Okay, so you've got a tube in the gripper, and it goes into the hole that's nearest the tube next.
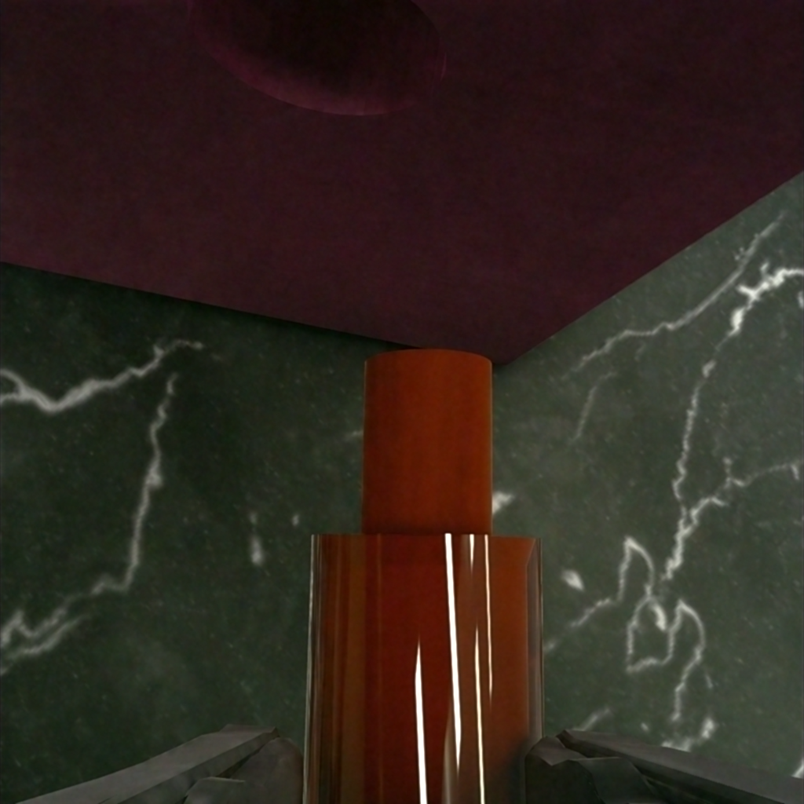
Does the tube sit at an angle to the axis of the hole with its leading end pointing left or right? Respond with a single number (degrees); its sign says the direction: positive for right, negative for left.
-8

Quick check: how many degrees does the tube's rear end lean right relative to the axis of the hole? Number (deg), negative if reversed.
8

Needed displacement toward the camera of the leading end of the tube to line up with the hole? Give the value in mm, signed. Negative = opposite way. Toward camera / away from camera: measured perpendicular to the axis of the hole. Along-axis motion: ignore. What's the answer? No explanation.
1

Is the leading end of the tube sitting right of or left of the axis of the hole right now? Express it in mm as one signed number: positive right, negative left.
12

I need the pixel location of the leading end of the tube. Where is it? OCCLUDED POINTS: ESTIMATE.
(428, 364)

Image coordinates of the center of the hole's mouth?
(318, 45)

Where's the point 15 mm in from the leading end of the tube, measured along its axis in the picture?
(425, 579)

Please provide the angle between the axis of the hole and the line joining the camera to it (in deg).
58°

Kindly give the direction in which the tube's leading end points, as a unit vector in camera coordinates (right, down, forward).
[0.02, -0.98, 0.18]

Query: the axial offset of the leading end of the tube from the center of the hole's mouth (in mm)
22 mm

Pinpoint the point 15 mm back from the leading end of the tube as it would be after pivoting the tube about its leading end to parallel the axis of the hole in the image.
(393, 576)

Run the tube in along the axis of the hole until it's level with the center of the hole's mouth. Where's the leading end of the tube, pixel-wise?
(473, 82)

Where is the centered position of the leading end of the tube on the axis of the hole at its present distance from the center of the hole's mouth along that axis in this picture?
(260, 331)
